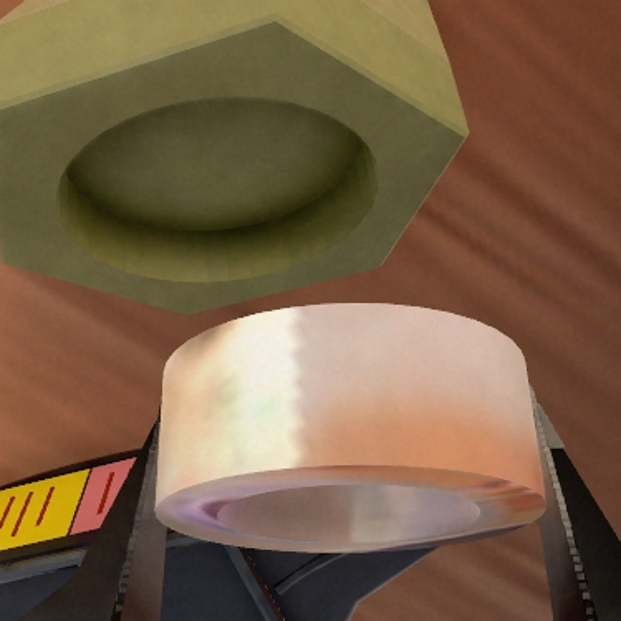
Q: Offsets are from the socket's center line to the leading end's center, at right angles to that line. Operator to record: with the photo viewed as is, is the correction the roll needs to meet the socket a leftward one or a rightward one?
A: Leftward
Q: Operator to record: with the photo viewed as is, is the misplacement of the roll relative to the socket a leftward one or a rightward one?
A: Rightward
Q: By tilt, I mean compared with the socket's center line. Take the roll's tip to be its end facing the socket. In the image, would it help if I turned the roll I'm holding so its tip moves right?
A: No
